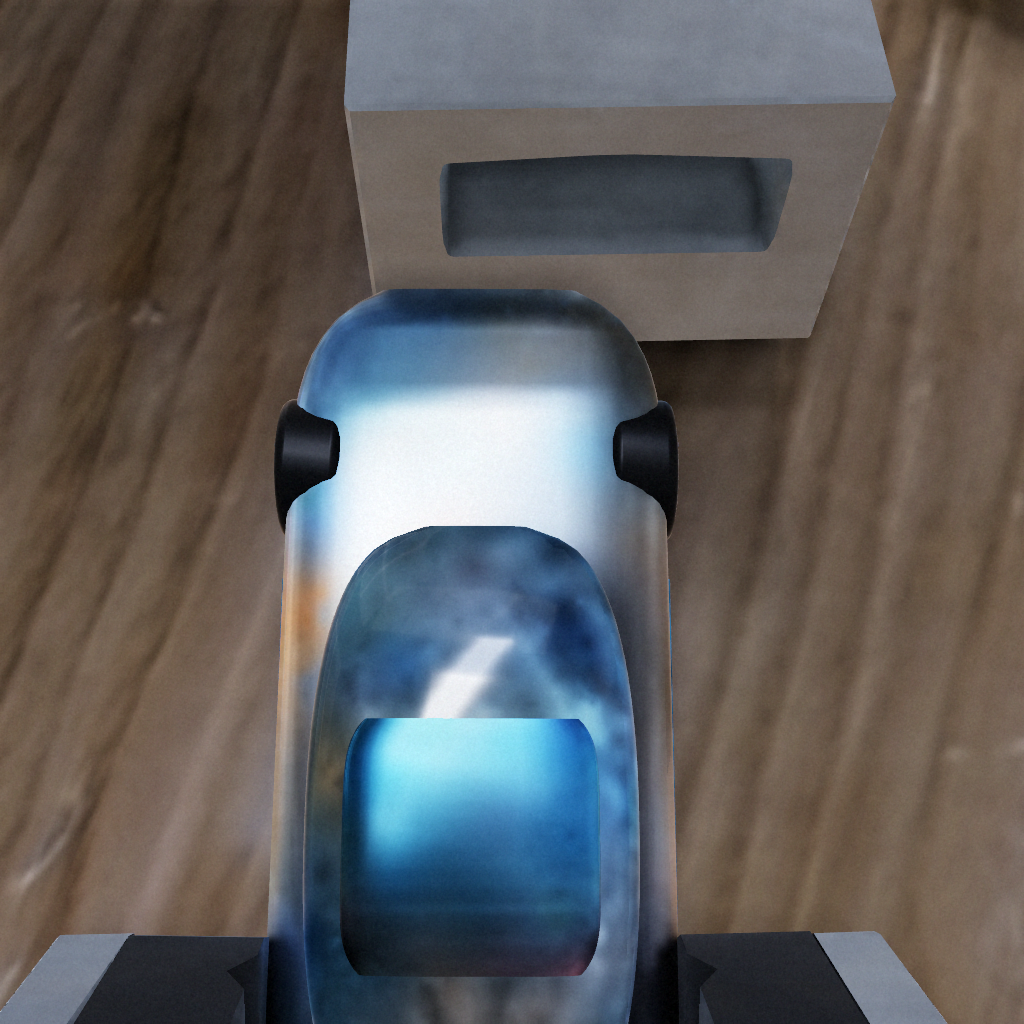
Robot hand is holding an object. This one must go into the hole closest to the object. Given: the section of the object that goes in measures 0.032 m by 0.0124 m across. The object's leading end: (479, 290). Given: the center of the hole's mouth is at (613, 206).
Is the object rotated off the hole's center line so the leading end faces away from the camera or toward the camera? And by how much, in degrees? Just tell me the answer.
17 degrees toward
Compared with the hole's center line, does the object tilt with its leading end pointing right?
yes
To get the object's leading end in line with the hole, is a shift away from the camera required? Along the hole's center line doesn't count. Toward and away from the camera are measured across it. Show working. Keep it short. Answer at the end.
Leading end at (479, 290), hole at (613, 206)
Gap along the axis ≈ 15.6 mm
Pushed straight in, it lands at (477, 157)
Its miss has a component of 58.6 px toward the camera
Scale that way ≈ 7.81 px/mm
Offset = 58.6 / 7.81 = 7.5 mm
So: yes
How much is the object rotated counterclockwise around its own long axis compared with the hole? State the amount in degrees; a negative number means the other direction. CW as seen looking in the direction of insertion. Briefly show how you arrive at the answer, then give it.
Across its leading end, its midline runs from (358, 290) to (600, 291)
Matched to the hole, that would run from (358, 290) to (600, 291)
So it's rolled about 0°
So: 0
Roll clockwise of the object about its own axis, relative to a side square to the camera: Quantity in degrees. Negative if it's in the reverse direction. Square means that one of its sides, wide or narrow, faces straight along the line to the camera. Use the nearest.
-2
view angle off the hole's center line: 47 degrees
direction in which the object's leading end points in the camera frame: [0.00, -0.98, 0.21]
